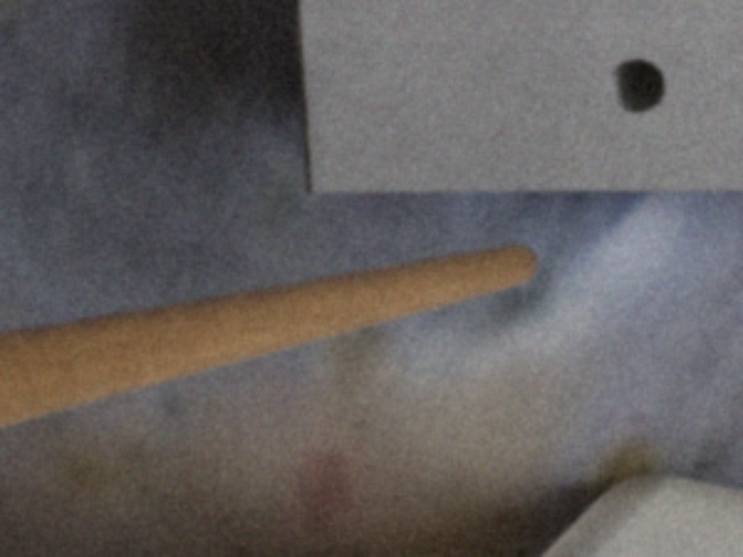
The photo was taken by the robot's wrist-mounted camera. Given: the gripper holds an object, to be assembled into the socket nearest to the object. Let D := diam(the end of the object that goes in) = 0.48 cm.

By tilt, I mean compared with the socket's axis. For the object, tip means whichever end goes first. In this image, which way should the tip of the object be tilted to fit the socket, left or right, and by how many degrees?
Left, 3.4 degrees
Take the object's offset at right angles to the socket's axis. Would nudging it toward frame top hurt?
No
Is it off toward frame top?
No
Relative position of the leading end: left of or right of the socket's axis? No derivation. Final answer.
left
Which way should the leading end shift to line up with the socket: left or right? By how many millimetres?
right, 0.8 mm
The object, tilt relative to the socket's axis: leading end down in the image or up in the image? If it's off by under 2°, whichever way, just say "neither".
down
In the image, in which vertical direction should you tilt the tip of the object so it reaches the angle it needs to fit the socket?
Up
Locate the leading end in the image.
(520, 263)
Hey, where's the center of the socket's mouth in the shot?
(636, 86)
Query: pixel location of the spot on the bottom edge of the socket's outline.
(632, 112)
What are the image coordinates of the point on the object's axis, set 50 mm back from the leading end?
(333, 304)
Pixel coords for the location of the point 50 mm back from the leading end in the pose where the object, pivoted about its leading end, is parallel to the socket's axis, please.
(350, 409)
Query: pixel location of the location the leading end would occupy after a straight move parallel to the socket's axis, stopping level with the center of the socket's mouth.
(612, 185)
